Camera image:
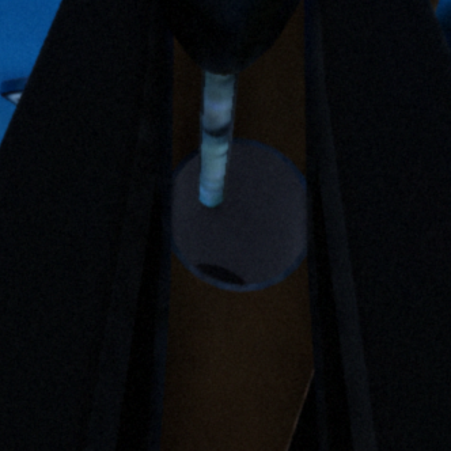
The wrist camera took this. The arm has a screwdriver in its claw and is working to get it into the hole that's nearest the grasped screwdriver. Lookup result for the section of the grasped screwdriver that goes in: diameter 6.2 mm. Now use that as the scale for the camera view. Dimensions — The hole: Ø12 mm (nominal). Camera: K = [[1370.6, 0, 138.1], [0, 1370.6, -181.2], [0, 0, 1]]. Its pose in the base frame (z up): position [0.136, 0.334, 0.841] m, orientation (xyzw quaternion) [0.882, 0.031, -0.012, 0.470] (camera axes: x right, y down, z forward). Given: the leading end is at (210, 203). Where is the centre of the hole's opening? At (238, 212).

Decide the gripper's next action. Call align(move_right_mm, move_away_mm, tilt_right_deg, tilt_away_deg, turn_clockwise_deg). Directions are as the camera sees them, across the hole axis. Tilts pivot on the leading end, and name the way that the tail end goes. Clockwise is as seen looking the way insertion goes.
align(2.5, 0.3, 3, 2, 0)
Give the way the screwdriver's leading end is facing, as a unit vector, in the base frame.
[0.06, -1.00, -0.02]
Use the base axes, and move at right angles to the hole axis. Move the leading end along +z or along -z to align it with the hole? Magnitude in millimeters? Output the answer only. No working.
0.3 mm +z
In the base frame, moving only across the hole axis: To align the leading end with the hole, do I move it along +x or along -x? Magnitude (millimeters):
2.5 mm +x
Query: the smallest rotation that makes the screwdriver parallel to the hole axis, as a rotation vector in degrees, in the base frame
[-1, 0, -3]
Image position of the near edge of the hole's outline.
(220, 281)
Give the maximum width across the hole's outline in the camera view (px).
146
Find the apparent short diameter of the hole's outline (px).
138
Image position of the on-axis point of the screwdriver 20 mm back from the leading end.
(217, 118)
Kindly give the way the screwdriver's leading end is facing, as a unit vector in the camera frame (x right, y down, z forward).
[0.02, 0.54, 0.84]
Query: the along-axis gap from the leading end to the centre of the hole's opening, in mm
0.9
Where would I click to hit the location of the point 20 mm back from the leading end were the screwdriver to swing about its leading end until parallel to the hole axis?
(232, 113)
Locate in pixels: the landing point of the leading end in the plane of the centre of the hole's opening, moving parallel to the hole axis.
(209, 206)
